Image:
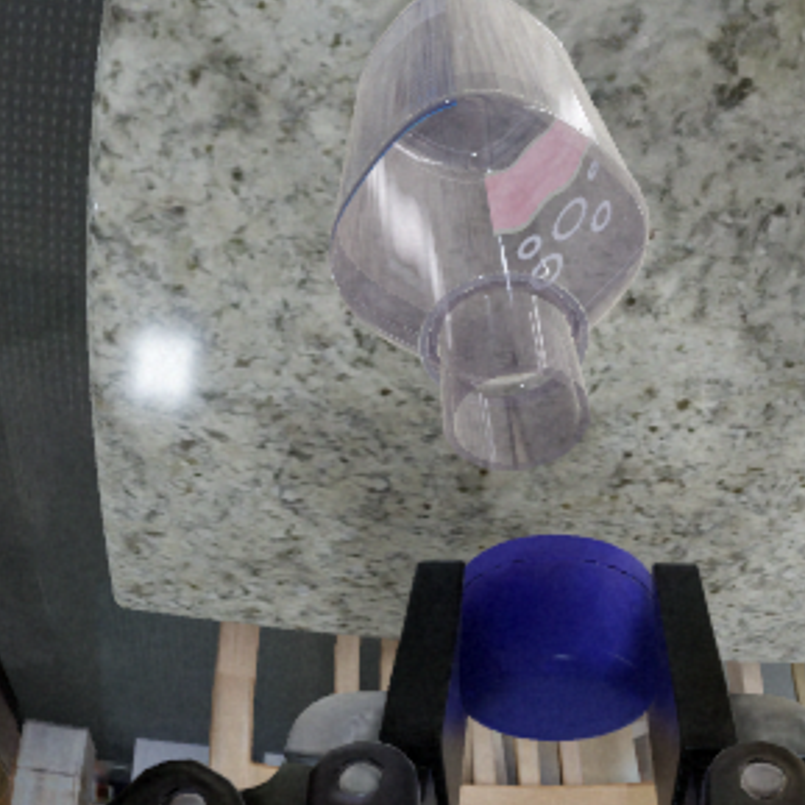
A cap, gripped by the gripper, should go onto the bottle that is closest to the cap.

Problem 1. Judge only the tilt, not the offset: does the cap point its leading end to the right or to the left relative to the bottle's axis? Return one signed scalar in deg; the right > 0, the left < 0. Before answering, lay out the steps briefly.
Leading end at (555, 591)
10 mm back along its center line: (555, 649)
If it were straight, that would be at (565, 648)
The difference has a component of 10.3 px to the left
At about 6.87 px/mm, that's 10.3 / 6.87 = 1.5 mm
Its rear end leans asin(1.5 / 10) = 9° that way, so its leading end points to the right
So: +9

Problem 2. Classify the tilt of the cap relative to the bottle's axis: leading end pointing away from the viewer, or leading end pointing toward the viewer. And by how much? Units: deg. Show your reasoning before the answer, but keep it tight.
Leading end at (555, 591)
10 mm back along its center line: (555, 649)
If it were straight, that would be at (565, 648)
The difference has a component of 0.6 px toward the viewer
At about 3.18 px/mm, that's 0.6 / 3.18 = 0.2 mm
Its rear end leans asin(0.2 / 10) = 1° that way, so its leading end points away from the viewer
So: 1 degree away

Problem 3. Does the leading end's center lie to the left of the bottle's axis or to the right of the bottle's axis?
right

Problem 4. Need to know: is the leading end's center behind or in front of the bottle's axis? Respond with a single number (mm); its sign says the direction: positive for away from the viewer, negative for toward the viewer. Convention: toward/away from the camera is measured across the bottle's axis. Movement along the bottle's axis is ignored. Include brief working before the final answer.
Leading end at (555, 591), bottle at (517, 421)
Gap along the axis ≈ 29.9 mm
Pushed straight on, it lands at (530, 449)
Its miss has a component of 30.1 px away from the viewer
Scale that way ≈ 4.0 px/mm
Offset = 30.1 / 4.0 = 7.5 mm
So: +7.5

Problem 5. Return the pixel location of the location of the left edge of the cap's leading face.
(459, 595)

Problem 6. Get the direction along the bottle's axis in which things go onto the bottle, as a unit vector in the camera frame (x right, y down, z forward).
[-0.15, -0.76, 0.64]

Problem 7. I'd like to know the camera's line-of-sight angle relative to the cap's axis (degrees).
57

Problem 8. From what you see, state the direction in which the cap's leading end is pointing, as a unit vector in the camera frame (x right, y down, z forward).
[0.00, -0.76, 0.65]
